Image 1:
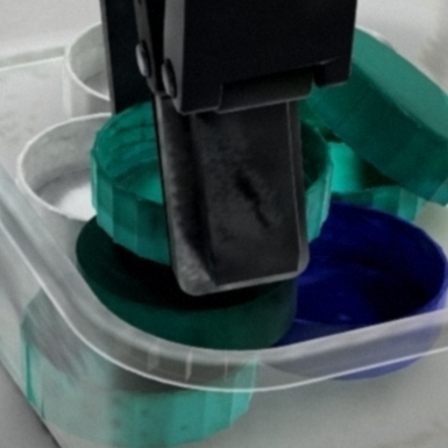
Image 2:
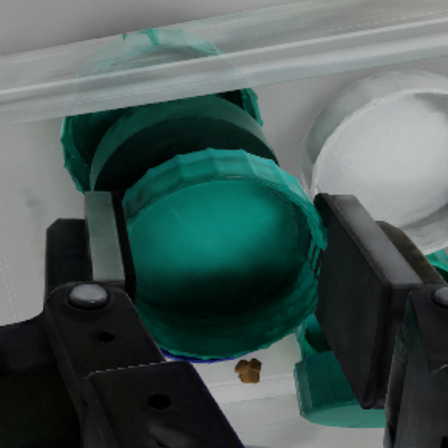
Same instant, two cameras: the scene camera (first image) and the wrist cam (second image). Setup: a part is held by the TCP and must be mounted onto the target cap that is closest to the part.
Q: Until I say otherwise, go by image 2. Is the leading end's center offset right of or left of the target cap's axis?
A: Right

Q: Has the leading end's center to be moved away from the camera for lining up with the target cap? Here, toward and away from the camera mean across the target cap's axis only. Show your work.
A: Image 2: leading end at (209, 237), target cap at (188, 205)
Image 1: leading end at (209, 212), target cap at (187, 248)
Let g be the gap along the axis, d the offset away from image 2's camera, and s the offset to the right in image 2
s ≈ 2.5 mm
In image 2 it looks 6.9 mm out along the axis: 0.51 g + 0.86 d - 0.01 s = 6.9
In image 1 it looks 6.2 mm out along the axis: 0.84 g + 0.28 d + 0.46 s = 6.2
Solving: g = 4.1 mm, d = 5.6 mm
=> No
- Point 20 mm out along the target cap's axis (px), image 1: (191, 146)
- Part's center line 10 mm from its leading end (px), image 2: (218, 266)
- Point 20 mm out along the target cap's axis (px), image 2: (202, 262)
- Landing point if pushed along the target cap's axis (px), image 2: (207, 226)
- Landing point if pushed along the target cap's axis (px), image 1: (208, 232)
